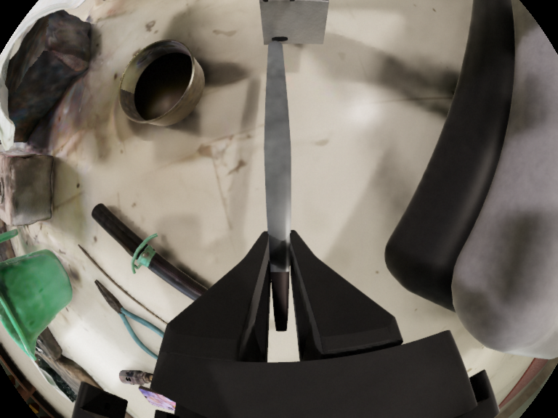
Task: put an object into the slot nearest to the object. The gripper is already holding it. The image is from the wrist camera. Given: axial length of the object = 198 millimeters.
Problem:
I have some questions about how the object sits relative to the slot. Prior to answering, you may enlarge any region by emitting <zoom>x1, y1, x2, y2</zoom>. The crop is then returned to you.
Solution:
<zoom>220, 10, 320, 110</zoom>
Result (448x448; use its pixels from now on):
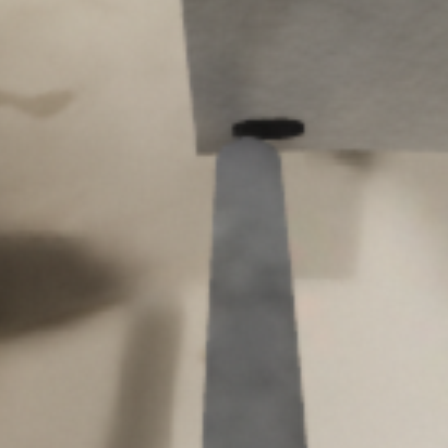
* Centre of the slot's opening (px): (268, 129)
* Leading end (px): (247, 144)
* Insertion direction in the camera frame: [-0.03, -0.97, 0.23]
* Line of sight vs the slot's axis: 32.2°
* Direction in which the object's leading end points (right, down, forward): [-0.02, -0.98, 0.19]
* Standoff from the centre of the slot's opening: 1 mm
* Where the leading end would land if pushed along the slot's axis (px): (247, 141)
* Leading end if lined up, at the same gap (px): (268, 132)
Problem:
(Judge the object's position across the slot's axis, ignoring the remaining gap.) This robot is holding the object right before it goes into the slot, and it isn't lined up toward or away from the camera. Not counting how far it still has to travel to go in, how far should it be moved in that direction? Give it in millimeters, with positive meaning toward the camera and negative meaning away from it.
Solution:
+3 mm
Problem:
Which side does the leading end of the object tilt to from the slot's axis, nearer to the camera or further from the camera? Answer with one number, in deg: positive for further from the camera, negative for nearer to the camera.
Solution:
-2.4
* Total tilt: 2.5°
